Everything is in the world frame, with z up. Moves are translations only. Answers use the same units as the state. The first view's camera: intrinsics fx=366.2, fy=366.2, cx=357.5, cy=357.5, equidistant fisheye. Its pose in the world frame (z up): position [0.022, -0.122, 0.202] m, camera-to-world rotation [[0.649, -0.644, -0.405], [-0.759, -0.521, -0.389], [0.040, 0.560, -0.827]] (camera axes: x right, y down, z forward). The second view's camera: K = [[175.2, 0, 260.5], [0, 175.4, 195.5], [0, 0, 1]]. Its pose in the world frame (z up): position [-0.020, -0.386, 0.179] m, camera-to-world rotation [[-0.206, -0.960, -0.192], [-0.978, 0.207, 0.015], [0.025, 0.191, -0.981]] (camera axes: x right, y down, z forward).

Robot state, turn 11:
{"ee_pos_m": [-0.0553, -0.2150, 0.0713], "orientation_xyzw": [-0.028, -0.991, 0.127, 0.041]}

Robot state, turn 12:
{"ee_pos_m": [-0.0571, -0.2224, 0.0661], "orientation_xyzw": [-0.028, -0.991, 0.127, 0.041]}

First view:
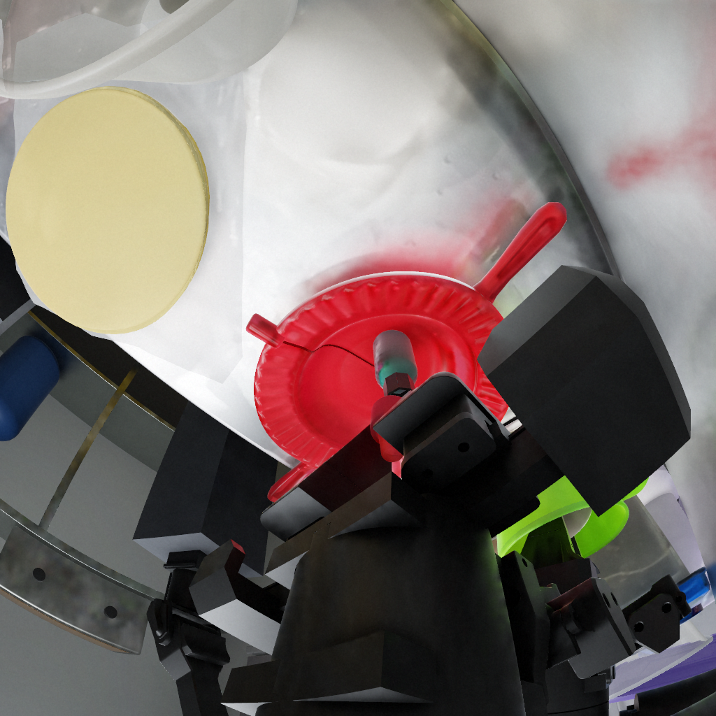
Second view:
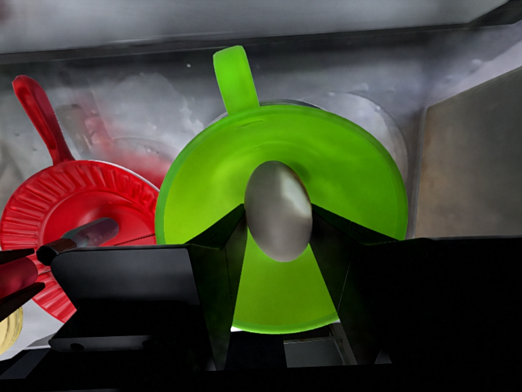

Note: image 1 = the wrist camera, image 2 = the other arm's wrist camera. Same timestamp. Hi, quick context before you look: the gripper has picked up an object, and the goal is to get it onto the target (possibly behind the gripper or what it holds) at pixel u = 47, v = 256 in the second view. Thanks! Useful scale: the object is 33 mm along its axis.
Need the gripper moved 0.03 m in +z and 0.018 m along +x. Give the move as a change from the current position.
[0.0180, 0.0000, 0.0300]
